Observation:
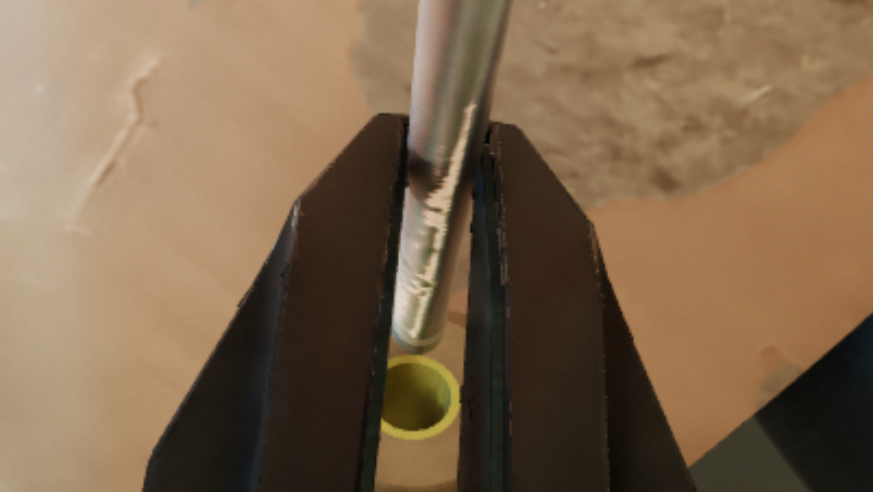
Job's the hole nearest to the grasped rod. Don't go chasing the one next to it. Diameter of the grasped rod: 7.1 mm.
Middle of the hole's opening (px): (411,396)
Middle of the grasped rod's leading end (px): (417,328)
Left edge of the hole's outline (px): (371,392)
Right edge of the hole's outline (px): (451,400)
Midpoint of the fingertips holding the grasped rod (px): (445,133)
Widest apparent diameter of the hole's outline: 80 px
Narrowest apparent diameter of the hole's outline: 68 px
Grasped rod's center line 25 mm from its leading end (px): (424,281)
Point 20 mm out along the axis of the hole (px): (421,308)
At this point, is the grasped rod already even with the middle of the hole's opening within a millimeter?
No
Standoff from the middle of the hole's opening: 13.7 mm
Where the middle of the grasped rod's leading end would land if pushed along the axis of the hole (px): (411,386)
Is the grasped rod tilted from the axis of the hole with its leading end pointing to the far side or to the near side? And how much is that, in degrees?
23.6° to the far side
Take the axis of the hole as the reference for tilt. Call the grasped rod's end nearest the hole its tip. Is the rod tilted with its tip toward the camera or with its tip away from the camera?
It's tilted 23.6° with its tip away from the camera.
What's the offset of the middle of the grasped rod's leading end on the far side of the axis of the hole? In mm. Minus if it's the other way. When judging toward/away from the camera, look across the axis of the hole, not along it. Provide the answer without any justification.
1.5
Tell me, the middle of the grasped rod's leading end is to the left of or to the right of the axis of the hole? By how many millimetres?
0.2 mm left
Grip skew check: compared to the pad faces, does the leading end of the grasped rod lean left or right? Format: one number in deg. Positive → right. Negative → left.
1.1
